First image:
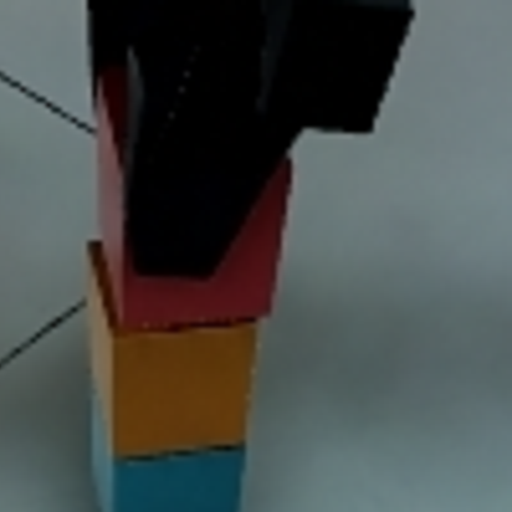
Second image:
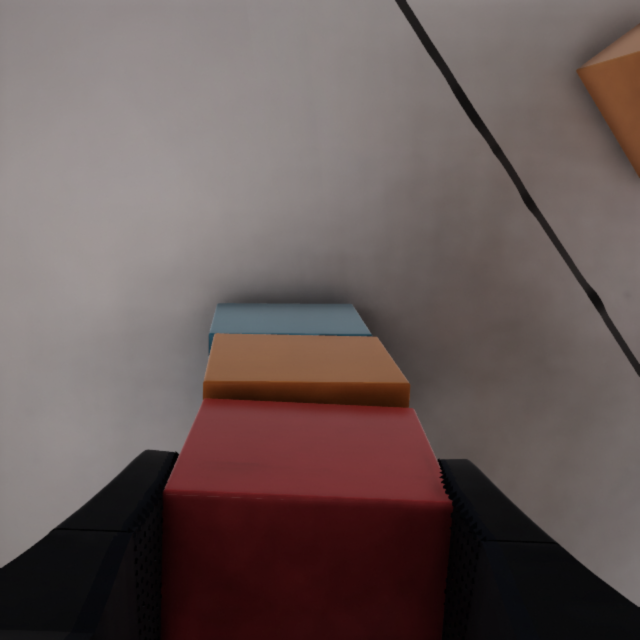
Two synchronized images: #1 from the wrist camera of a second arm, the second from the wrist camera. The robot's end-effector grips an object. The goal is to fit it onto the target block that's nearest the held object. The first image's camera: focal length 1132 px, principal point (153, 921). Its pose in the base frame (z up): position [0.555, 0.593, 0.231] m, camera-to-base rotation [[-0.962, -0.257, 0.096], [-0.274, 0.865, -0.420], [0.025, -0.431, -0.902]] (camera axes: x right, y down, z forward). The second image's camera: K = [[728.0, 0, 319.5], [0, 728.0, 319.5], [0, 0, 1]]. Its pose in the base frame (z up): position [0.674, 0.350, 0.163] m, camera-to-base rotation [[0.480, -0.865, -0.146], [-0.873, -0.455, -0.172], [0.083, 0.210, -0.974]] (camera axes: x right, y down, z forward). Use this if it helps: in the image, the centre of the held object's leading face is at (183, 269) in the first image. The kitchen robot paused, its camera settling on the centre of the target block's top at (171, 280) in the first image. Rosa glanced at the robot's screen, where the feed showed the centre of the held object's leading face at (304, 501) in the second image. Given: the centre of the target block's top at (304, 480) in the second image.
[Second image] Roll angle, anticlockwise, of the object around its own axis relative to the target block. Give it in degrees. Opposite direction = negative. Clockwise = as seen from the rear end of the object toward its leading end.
-1
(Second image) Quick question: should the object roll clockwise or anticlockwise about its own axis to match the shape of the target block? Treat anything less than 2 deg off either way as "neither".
neither
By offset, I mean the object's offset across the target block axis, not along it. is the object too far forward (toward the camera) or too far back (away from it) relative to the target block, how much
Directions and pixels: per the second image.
too far back, 3 mm
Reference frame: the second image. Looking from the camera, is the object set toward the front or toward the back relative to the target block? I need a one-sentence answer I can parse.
It is set toward the back.
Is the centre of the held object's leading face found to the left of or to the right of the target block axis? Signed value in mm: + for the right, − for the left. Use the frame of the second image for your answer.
-1
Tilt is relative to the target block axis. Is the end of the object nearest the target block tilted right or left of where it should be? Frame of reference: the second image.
right
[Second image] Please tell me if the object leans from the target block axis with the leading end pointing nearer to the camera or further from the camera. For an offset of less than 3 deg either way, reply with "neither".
neither
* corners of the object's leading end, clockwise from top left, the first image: (98, 224), (241, 212), (271, 317), (120, 330)
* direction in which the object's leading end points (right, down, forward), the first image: [-0.04, 0.37, 0.93]
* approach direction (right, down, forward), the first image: [-0.03, 0.43, 0.90]
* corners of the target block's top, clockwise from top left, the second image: (200, 379), (412, 382), (399, 572), (199, 574)
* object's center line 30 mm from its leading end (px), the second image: (303, 590)
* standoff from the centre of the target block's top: 3 mm
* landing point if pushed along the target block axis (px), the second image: (303, 494)
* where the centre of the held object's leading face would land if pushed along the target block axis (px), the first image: (182, 279)
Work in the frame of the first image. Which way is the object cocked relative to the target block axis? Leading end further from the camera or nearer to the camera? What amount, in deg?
further, 4 deg
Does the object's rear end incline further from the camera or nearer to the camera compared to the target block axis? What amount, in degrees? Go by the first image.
nearer, 4 deg
